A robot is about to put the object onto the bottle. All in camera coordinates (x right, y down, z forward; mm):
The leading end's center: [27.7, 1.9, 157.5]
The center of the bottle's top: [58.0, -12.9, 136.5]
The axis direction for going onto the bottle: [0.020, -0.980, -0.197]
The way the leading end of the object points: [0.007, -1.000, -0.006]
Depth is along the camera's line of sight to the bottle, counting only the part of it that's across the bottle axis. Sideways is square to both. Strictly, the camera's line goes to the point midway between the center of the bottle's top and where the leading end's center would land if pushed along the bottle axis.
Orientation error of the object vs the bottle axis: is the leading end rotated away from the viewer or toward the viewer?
away
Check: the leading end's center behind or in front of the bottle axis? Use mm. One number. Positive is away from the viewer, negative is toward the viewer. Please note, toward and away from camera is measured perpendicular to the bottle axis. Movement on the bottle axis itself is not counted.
8.4
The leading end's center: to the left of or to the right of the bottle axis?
left
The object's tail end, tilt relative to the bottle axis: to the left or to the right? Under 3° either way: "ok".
right
